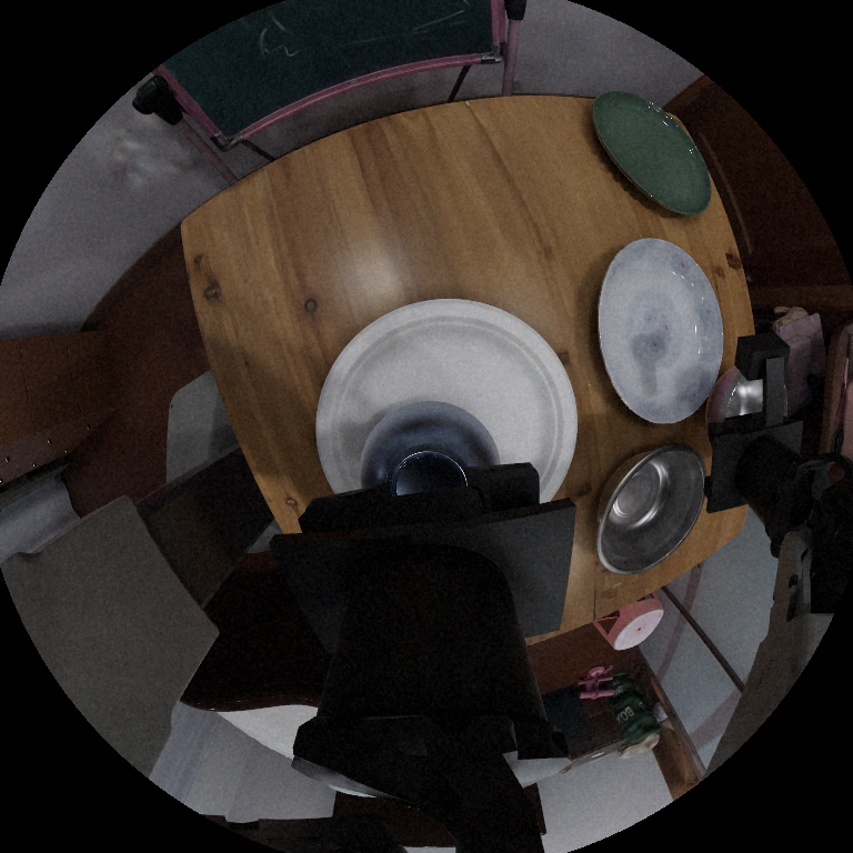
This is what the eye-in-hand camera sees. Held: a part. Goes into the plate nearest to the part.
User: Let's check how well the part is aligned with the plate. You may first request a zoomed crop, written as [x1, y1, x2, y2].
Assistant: [200, 120, 710, 630]
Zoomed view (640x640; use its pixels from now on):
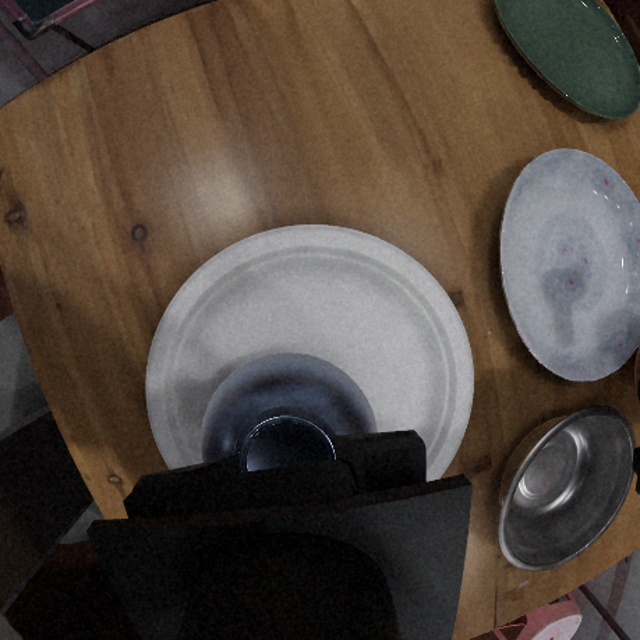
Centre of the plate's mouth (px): [315, 402]
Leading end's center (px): [289, 441]
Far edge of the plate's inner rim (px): [327, 529]
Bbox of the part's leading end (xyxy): [203, 352, 376, 522]
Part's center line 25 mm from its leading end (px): [288, 449]
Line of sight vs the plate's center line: 17°
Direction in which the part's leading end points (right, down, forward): [0.03, -0.05, 1.00]
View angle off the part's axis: 11°
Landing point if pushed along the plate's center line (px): [289, 431]
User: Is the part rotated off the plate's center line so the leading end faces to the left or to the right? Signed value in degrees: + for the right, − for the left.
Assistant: 0
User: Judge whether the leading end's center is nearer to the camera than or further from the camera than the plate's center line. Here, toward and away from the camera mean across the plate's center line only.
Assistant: Further
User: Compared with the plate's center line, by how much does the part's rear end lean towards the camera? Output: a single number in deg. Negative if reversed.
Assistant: 12
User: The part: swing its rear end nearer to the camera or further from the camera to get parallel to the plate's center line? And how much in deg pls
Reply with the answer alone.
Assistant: Further, 12°
